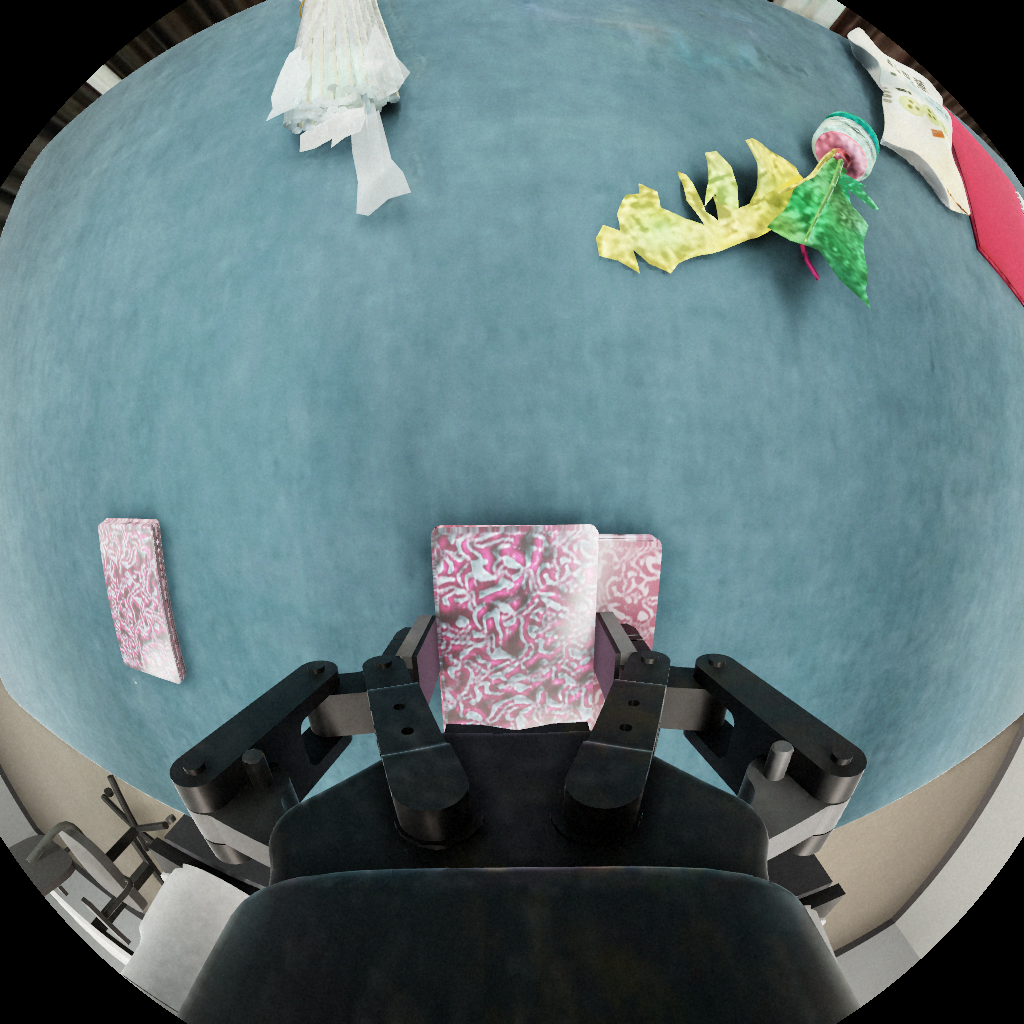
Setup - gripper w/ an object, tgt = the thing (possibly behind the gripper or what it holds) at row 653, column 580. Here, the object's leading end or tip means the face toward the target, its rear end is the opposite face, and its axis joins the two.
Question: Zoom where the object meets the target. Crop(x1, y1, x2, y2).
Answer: crop(280, 340, 750, 810)
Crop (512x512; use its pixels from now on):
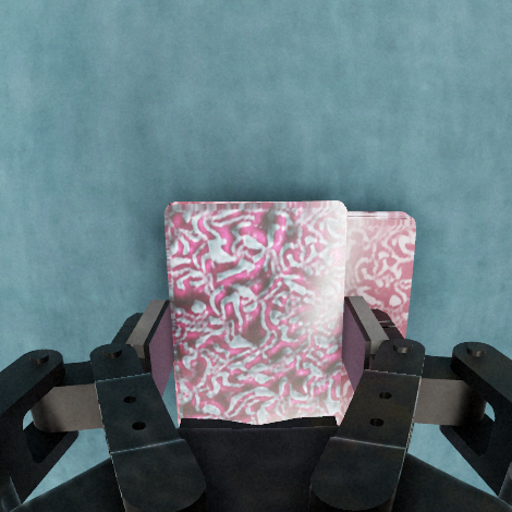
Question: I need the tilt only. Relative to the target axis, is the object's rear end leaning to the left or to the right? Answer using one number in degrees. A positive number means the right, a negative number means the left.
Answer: +1
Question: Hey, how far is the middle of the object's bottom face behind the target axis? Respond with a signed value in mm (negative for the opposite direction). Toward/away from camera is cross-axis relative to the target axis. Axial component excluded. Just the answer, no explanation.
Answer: -10.0
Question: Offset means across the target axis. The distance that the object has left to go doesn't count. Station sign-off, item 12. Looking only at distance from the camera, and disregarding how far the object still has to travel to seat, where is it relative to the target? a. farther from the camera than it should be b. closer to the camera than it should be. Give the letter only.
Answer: b
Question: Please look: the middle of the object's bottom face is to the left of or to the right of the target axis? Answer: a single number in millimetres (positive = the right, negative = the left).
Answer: -23.9
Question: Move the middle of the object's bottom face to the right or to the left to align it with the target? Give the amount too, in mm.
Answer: right, 23.9 mm
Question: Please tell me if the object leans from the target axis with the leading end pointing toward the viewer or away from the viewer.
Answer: away
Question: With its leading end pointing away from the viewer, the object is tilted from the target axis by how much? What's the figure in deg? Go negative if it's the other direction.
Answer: +2
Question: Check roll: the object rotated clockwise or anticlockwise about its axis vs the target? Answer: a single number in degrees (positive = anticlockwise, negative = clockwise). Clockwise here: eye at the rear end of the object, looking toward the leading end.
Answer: +1
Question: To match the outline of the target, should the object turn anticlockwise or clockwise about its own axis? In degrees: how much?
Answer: clockwise, 1°
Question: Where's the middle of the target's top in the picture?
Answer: [327, 341]
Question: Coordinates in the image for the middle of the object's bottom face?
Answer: [256, 333]
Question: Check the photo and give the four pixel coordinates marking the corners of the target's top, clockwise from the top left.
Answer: [245, 217], [417, 217], [390, 434], [244, 439]
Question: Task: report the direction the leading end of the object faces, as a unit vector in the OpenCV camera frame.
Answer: [0.01, -0.09, 1.00]
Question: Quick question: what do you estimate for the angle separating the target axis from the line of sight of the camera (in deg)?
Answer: 28°
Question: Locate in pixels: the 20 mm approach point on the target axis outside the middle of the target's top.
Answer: [335, 368]
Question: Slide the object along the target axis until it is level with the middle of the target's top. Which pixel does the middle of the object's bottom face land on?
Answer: [257, 327]
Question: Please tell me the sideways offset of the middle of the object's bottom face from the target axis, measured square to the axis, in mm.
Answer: 25.9 mm
